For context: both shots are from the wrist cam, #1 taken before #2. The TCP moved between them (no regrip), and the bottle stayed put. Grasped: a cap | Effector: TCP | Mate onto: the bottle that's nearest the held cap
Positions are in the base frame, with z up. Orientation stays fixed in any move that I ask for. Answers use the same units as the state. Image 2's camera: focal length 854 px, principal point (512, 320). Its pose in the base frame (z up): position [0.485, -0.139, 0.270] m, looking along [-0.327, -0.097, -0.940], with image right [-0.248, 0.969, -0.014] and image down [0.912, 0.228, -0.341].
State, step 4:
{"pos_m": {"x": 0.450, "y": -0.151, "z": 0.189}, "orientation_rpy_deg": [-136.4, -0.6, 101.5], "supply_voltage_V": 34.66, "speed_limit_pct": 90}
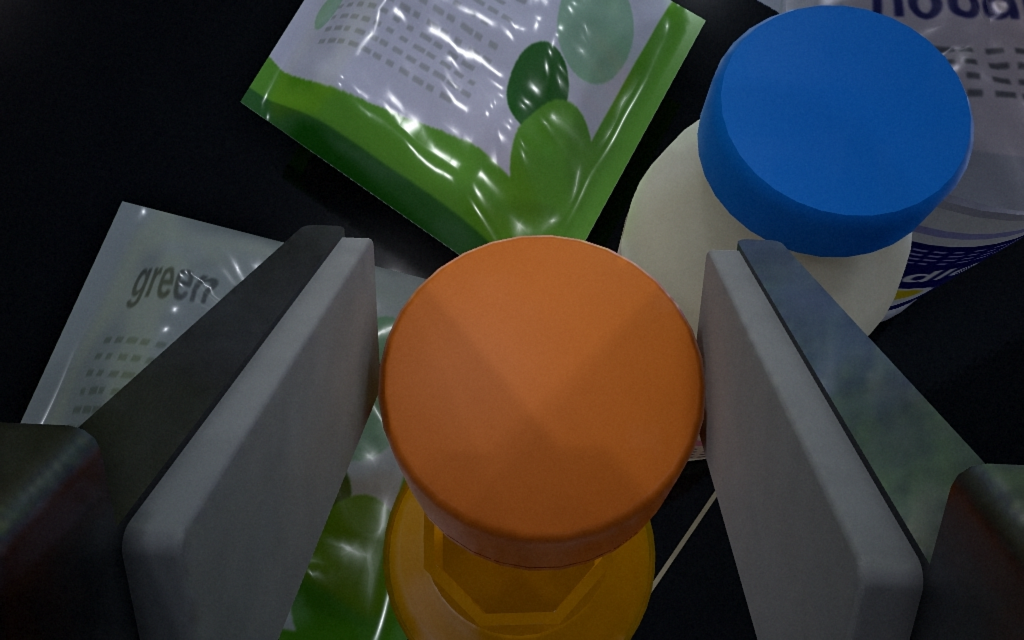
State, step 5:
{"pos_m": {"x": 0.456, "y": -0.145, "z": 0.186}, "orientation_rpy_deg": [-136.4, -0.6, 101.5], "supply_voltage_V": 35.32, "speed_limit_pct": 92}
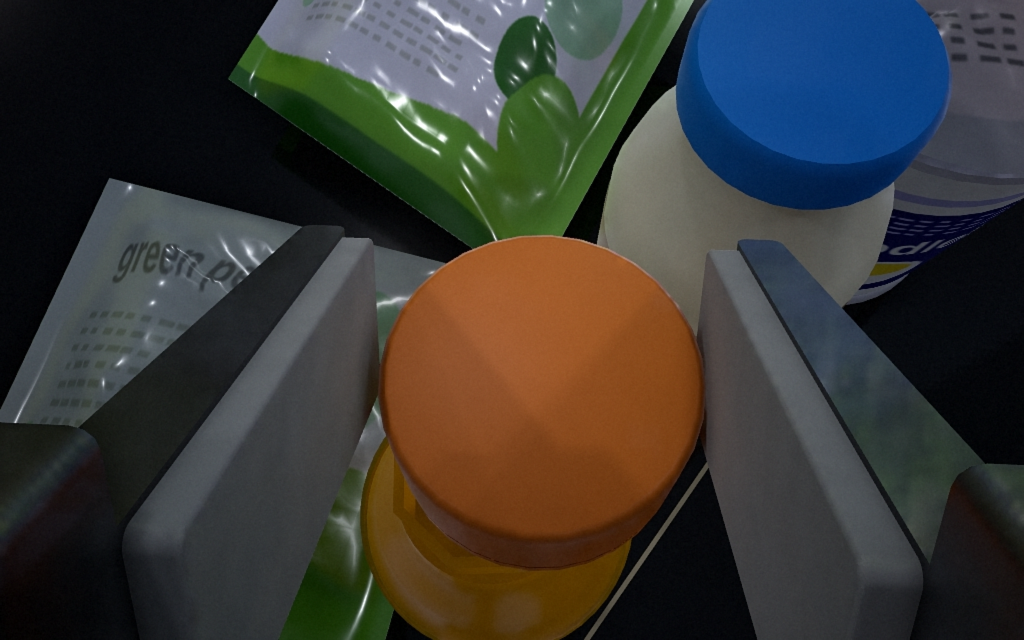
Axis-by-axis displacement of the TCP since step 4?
{"x": 0.006, "y": 0.006, "z": -0.003}

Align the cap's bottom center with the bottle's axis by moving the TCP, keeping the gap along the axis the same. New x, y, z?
{"x": 0.460, "y": -0.151, "z": 0.186}

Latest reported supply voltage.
35.32 V
